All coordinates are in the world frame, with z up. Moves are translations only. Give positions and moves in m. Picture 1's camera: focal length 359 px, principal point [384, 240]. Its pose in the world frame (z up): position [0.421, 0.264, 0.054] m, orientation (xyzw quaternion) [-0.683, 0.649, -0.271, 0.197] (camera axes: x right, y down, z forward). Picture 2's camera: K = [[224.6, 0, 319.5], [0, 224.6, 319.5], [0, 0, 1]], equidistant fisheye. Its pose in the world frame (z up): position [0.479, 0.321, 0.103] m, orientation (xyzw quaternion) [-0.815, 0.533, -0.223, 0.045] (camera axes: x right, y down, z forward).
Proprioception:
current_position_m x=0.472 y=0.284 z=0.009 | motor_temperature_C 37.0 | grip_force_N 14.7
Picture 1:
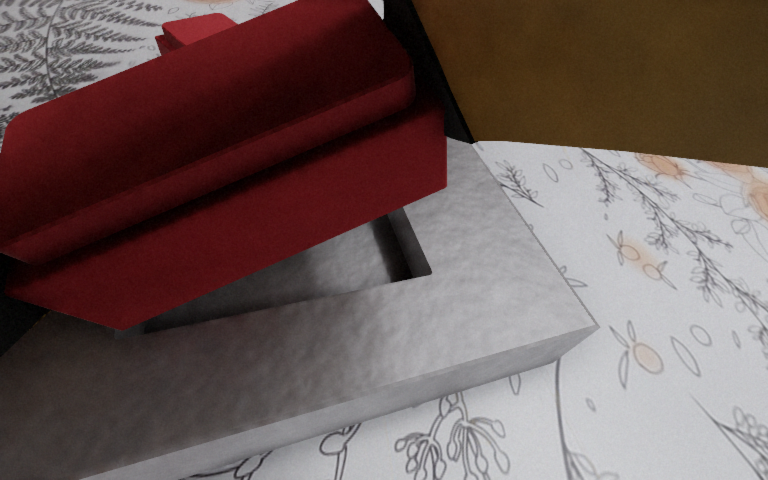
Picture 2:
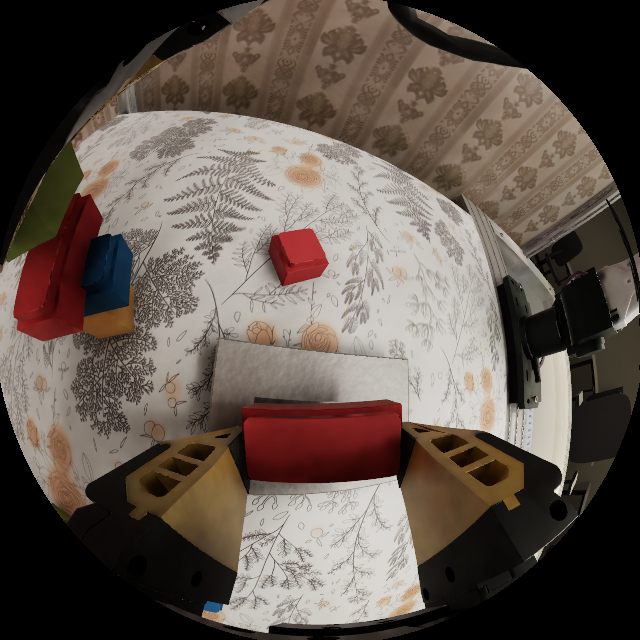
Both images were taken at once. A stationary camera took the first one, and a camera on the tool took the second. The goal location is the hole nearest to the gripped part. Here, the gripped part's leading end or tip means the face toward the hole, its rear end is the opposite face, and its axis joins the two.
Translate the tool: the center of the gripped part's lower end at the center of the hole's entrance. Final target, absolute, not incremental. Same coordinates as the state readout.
x=0.472 y=0.283 z=-0.007
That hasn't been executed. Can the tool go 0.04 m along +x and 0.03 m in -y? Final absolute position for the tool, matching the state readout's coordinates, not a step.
x=0.512 y=0.254 z=0.009
